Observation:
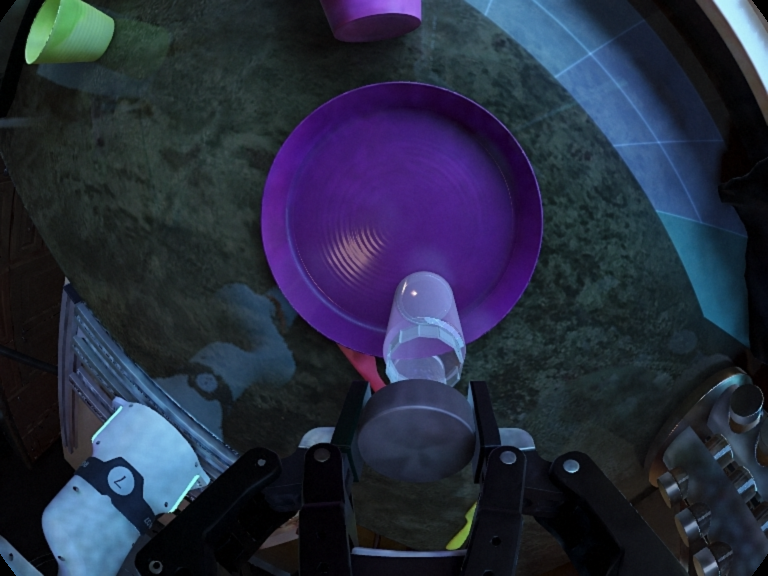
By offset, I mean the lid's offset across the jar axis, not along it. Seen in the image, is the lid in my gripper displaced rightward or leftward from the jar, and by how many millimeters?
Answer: Leftward, 2.3 mm

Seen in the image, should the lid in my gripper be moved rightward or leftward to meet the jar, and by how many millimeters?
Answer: Rightward, 2.3 mm

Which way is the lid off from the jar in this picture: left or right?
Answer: left

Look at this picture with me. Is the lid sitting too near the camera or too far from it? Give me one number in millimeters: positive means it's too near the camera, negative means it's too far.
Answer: -2.5 mm

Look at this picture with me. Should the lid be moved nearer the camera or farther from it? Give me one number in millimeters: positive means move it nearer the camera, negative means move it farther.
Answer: +2.5 mm

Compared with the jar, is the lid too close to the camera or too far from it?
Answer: Too far
